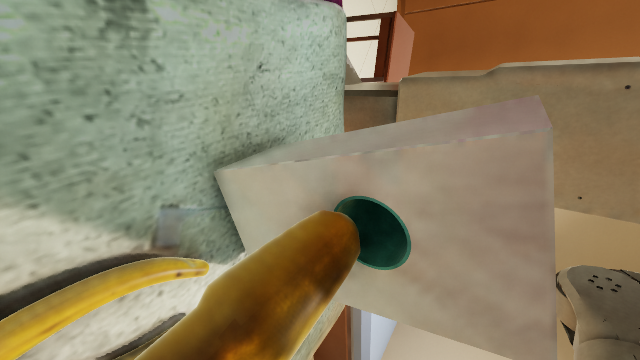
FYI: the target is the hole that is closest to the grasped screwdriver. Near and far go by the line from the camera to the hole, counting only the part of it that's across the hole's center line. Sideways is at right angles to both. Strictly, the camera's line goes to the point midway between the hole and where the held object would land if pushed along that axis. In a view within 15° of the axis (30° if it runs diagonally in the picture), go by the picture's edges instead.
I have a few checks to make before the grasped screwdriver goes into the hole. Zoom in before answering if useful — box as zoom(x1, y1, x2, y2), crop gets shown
zoom(150, 20, 490, 360)
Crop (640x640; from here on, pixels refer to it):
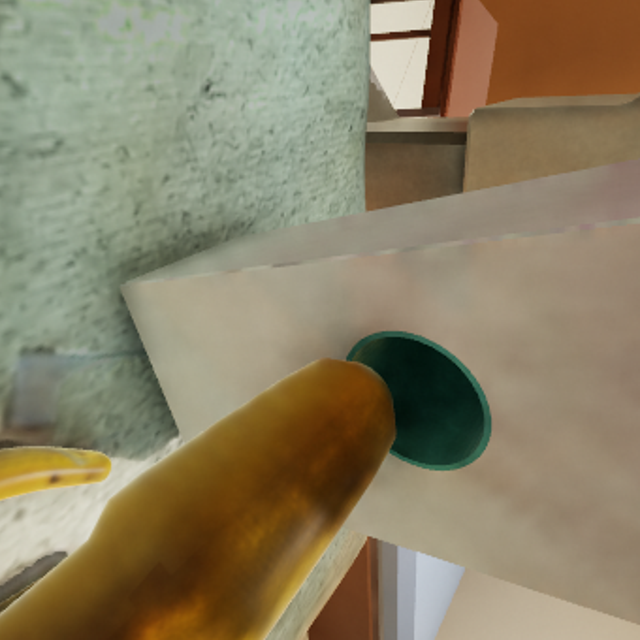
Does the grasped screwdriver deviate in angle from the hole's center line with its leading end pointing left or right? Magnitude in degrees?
2° right
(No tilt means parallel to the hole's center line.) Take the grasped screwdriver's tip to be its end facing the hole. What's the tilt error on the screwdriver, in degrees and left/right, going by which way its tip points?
2° right
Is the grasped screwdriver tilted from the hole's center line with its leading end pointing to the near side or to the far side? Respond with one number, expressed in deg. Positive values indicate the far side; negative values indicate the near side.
-13
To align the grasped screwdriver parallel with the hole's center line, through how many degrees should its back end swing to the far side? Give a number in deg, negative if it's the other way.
-13
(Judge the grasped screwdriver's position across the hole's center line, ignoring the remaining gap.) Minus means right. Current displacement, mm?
7 mm
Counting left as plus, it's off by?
7 mm
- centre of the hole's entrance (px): [410, 403]
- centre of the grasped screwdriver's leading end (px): [368, 386]
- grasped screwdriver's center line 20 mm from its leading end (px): [287, 465]
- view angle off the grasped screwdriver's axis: 59°
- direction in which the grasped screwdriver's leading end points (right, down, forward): [0.67, -0.50, 0.55]
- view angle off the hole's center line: 44°
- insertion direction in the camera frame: [0.58, -0.38, 0.72]
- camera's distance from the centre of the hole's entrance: 8.8 cm
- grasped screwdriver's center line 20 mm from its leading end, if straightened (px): [298, 457]
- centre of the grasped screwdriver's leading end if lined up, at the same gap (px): [398, 417]
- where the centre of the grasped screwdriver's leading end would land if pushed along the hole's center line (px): [381, 373]
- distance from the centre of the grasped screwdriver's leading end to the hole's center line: 7 mm
